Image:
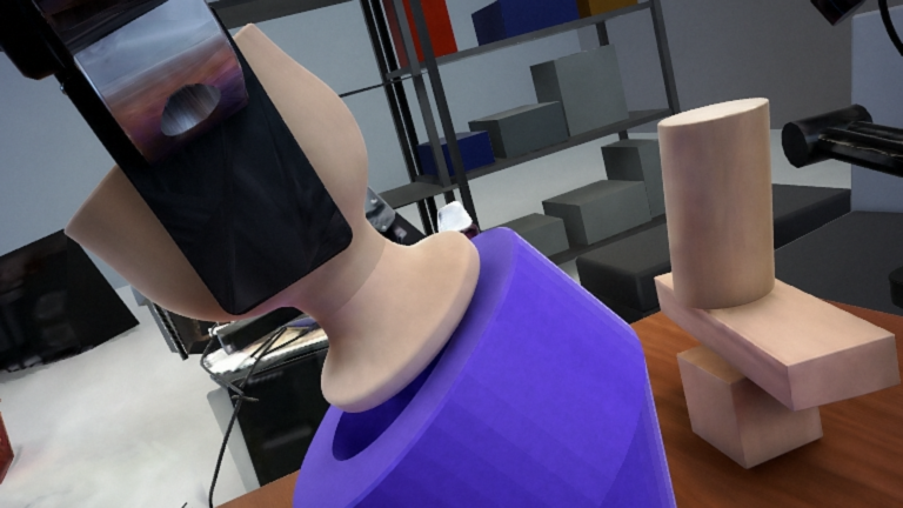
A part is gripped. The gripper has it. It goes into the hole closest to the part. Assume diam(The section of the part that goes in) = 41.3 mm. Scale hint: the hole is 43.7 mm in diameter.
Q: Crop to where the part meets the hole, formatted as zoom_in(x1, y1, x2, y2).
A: zoom_in(180, 78, 610, 508)
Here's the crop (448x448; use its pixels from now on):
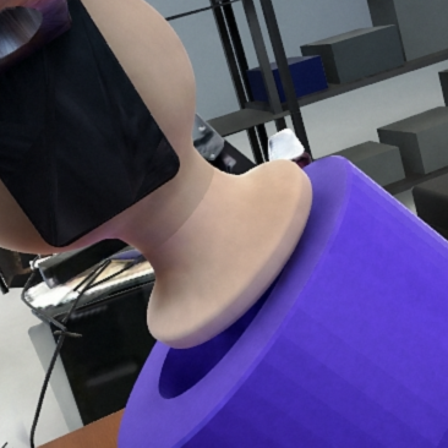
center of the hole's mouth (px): (227, 298)
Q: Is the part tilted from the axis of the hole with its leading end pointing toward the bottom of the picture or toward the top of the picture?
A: down
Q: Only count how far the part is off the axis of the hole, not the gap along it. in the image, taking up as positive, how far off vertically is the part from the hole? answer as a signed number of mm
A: +7.3 mm
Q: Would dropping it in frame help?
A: Yes
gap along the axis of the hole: 4.3 mm
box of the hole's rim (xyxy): [158, 208, 299, 398]
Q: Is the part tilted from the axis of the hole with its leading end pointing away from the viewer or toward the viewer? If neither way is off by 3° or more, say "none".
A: away
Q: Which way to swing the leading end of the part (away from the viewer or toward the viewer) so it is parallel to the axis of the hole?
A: toward
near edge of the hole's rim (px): (252, 320)
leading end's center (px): (236, 257)
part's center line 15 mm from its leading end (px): (177, 208)
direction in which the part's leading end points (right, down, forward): [0.70, 0.62, 0.36]
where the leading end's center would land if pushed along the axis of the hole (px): (254, 270)
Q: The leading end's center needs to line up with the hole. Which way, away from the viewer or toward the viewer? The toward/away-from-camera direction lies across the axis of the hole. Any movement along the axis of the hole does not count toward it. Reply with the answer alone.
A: away
